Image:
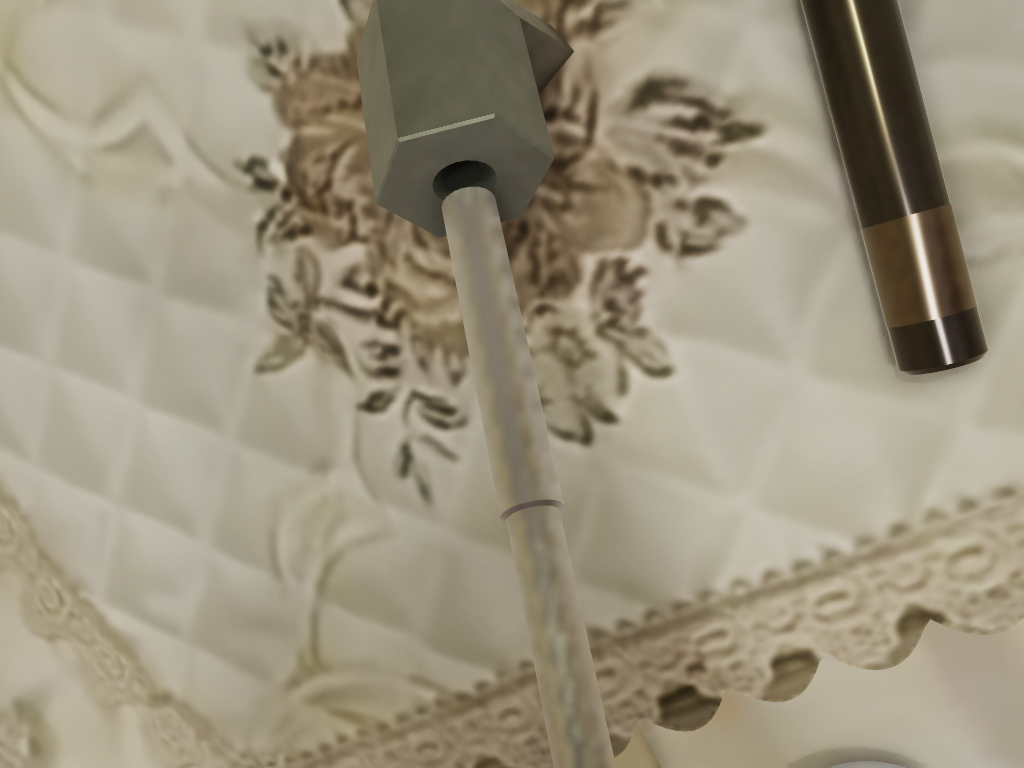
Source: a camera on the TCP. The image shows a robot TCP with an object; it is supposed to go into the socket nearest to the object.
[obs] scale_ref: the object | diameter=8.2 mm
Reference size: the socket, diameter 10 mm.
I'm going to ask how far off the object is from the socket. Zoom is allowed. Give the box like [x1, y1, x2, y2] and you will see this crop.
[350, 90, 640, 380]
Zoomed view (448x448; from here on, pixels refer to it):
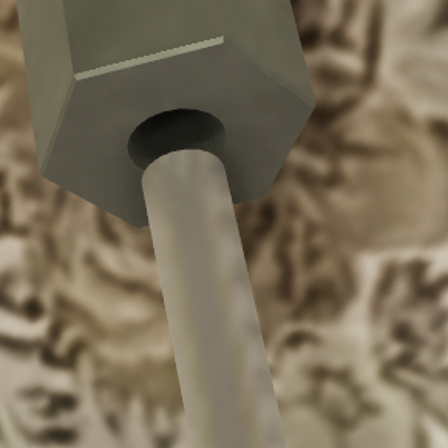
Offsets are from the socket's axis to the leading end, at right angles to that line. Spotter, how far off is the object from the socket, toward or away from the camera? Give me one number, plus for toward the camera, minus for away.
+2 mm
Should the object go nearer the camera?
No
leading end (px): (183, 177)
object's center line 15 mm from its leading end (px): (209, 304)
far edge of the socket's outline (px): (183, 174)
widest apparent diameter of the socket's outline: 100 px
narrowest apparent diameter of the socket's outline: 65 px
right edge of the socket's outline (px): (227, 133)
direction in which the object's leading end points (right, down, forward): [-0.18, -0.87, 0.45]
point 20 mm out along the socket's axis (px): (208, 308)
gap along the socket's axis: 6 mm
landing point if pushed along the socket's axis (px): (174, 131)
